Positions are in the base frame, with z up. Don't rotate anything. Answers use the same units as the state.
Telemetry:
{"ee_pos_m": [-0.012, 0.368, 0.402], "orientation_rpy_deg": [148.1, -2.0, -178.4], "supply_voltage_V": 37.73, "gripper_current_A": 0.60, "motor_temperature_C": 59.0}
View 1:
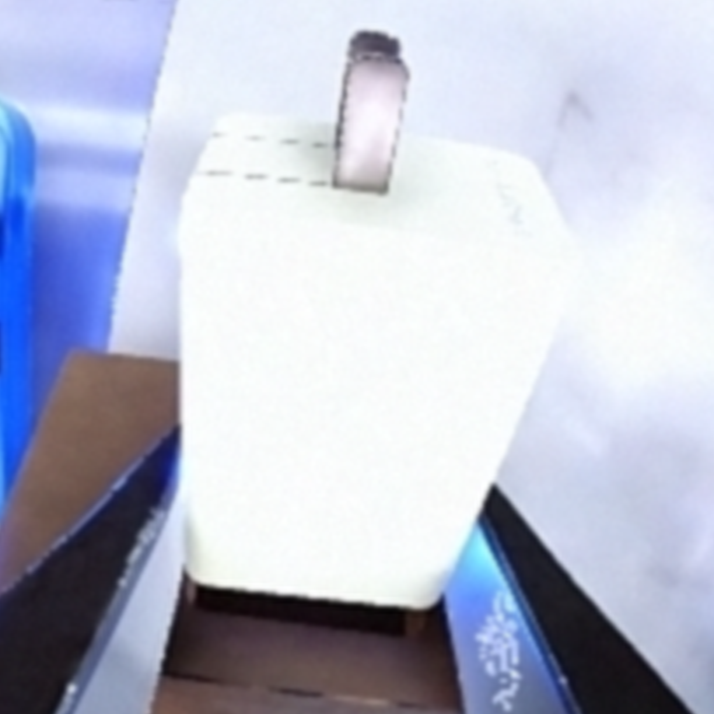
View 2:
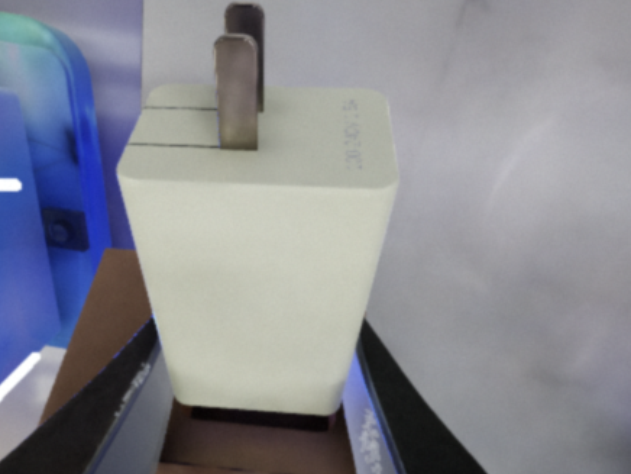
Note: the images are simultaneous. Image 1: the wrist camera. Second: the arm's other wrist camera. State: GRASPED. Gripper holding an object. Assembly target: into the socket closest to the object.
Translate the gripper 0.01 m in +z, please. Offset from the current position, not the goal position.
[0.000, 0.000, 0.010]
